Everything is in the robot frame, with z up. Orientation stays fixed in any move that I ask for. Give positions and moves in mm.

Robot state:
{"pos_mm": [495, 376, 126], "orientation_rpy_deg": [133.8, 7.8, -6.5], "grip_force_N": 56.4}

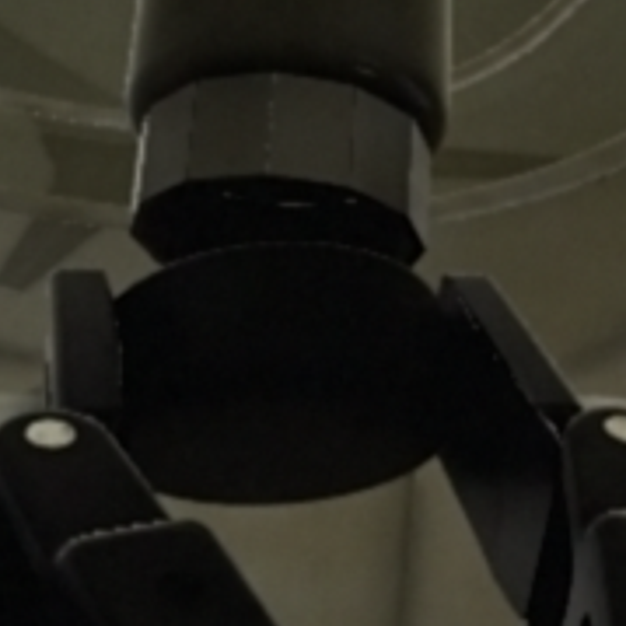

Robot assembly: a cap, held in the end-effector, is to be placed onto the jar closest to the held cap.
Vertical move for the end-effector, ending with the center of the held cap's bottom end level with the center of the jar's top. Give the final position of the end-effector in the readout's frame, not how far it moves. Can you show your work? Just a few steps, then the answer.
Now at [495, 376, 126]
Move by [0, 0, -9]
x: 495 + 0 = 495
y: 376 + 0 = 376
z: 126 - 9 = 117
So: [495, 376, 117]
